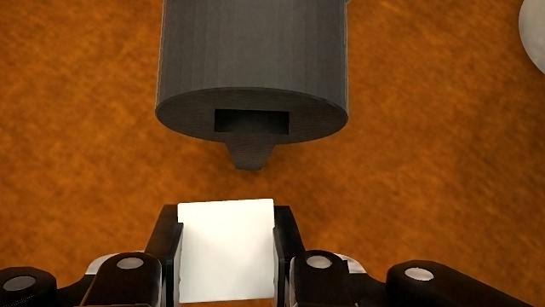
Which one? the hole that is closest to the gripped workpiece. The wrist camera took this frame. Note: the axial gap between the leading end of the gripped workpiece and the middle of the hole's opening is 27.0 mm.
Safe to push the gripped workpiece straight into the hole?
Not yet. Swing the gripped workpiece's tail end 4.2° left, pivoting on its leading end. Turn it 3.2° clockwise, as seen from its tail end. Shift the gripped workpiece 0.006 m right and 0.009 m away from the camera. Then slide it straight in.

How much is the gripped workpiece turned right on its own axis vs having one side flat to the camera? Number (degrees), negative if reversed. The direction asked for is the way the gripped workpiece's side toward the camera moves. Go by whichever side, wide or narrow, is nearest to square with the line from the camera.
-4.4

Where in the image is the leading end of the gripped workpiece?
(229, 206)

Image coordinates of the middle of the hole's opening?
(252, 122)

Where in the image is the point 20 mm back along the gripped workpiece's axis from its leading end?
(231, 280)

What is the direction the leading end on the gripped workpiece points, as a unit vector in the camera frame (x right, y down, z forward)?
[-0.05, -0.98, 0.22]

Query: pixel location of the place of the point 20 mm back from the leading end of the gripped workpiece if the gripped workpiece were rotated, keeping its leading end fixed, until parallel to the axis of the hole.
(226, 280)

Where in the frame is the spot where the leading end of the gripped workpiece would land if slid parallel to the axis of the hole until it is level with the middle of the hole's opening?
(232, 112)
